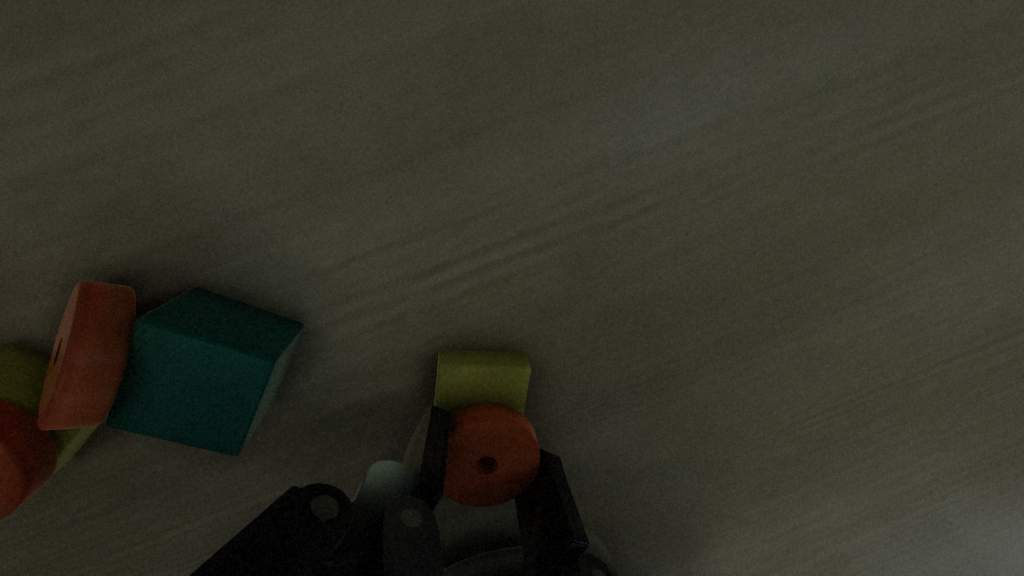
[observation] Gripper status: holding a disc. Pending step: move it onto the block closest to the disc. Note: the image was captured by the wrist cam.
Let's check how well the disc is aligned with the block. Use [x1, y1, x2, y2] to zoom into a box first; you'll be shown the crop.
[350, 260, 630, 540]
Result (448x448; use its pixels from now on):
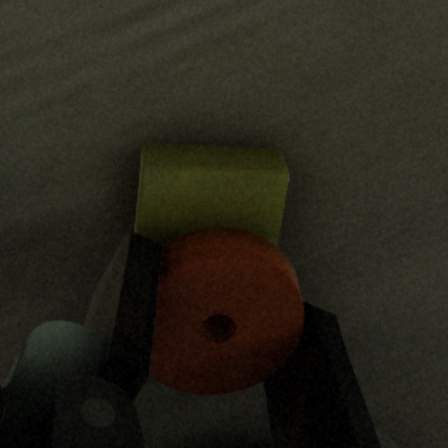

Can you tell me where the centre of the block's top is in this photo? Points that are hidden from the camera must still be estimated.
[210, 231]

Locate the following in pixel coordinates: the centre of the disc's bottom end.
[215, 294]

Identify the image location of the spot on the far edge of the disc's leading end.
[226, 358]

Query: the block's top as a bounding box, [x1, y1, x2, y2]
[130, 167, 292, 290]

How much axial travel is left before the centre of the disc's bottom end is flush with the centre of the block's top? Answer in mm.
1 mm

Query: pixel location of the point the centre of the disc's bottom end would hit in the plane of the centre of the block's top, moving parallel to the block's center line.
[215, 290]

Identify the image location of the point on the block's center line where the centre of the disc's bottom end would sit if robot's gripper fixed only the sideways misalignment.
[211, 235]

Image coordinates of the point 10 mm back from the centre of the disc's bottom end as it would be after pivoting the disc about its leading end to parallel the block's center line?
[221, 328]

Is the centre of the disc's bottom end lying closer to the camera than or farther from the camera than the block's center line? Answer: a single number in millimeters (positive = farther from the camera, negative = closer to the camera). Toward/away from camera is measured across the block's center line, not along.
16

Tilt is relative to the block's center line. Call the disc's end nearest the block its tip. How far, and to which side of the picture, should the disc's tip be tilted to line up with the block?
4° to the left

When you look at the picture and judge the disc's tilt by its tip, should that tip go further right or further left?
The tip should go further left.
